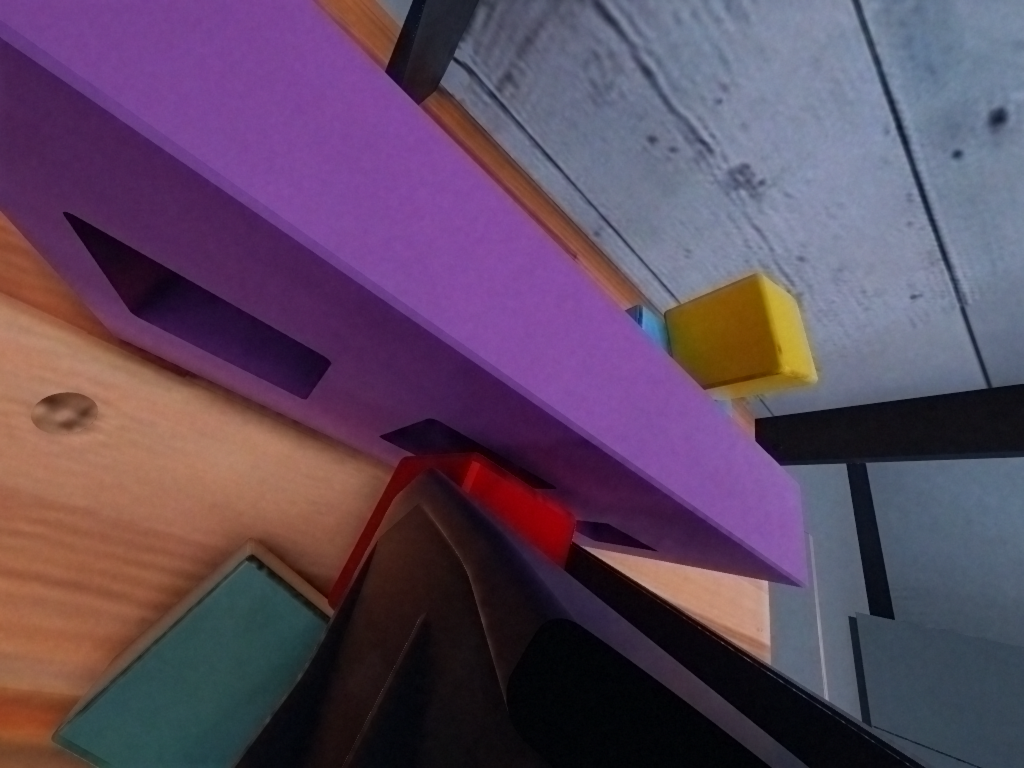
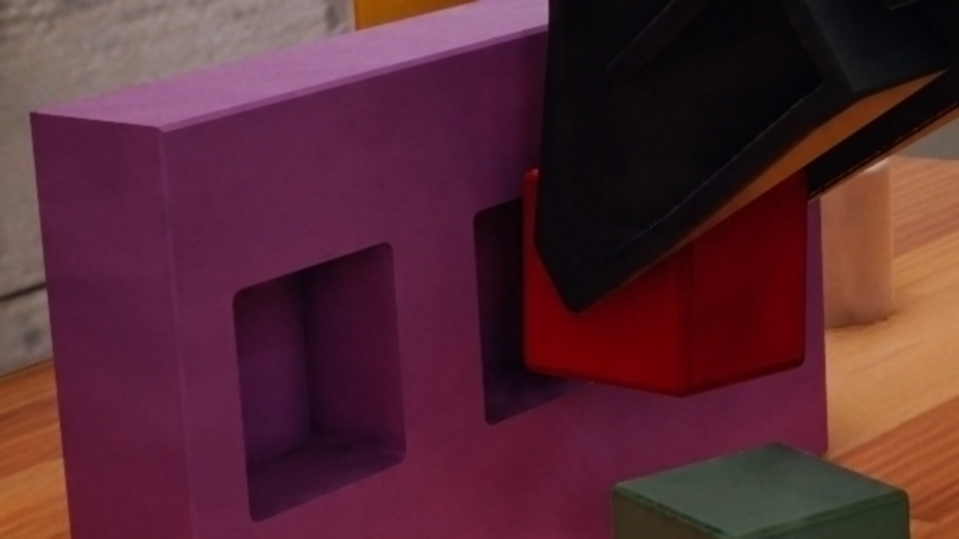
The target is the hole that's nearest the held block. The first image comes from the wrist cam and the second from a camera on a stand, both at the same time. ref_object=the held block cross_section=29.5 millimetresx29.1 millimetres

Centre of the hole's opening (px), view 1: (462, 460)
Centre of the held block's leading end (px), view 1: (486, 483)
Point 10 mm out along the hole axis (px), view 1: (444, 505)
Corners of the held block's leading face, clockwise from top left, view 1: (401, 454), (477, 448), (581, 515), (492, 505)
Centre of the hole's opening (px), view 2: (547, 296)
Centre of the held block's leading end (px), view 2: (584, 258)
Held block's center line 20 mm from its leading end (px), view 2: (692, 272)
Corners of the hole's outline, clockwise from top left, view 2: (472, 213), (607, 168), (617, 373), (485, 427)
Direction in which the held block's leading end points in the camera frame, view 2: [-0.75, -0.11, 0.66]
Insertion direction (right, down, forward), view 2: [-0.77, -0.11, 0.63]
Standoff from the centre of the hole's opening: 3.1 mm
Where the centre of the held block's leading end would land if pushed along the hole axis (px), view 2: (567, 256)
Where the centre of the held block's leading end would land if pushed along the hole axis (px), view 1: (491, 469)
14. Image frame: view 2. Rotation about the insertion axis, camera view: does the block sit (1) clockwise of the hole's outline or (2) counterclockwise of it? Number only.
1
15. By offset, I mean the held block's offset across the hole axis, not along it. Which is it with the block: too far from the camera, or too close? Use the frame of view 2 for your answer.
Too far from the camera, 3.4 mm.
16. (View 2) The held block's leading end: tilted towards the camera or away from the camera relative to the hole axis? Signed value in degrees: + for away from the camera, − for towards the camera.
+2
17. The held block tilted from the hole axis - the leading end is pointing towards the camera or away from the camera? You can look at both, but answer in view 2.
Away
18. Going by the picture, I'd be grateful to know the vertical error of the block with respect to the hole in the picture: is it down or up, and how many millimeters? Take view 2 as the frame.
Up, 6.2 mm
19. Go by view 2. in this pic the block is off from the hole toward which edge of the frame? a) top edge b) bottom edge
a
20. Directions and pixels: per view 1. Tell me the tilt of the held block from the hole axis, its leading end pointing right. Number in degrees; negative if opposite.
+1
